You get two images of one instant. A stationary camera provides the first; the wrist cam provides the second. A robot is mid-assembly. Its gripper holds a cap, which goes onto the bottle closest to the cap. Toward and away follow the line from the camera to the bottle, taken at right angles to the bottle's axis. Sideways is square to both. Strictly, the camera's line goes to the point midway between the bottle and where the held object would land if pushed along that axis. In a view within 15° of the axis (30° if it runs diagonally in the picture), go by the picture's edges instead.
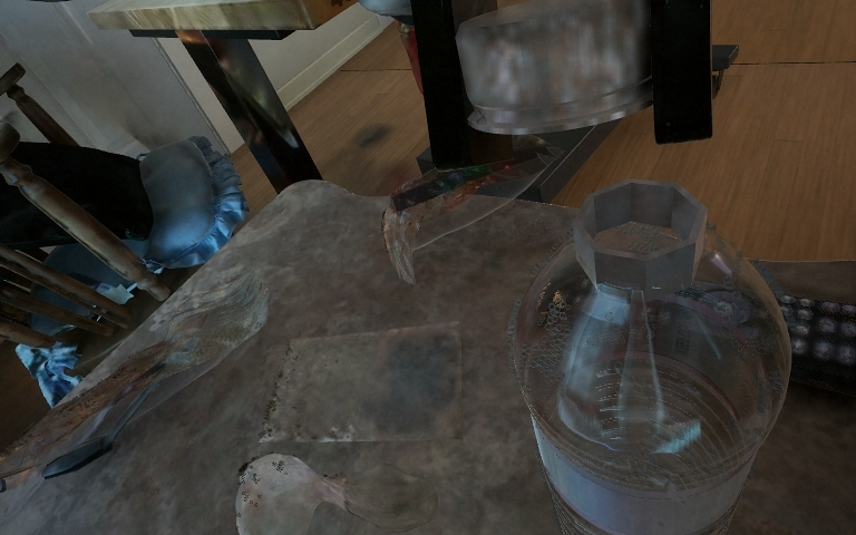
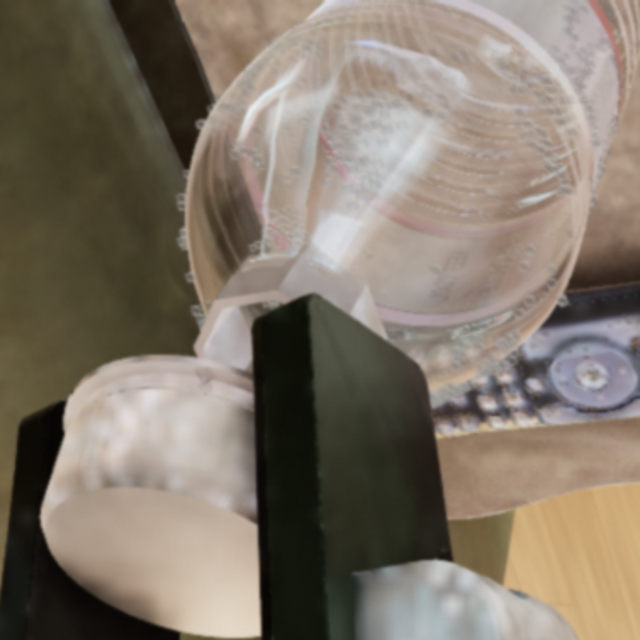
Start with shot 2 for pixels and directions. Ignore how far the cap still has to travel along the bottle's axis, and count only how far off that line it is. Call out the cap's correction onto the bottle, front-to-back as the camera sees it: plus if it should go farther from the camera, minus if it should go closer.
+13.0 mm
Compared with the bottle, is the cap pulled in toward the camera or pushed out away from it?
Pulled in
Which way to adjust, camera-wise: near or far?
Far.
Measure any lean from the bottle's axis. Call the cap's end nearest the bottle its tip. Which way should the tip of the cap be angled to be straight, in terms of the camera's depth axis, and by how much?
Away from the camera, 6°
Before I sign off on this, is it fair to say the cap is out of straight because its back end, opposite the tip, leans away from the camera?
Yes
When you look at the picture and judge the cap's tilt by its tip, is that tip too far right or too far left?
The tip is too far left.
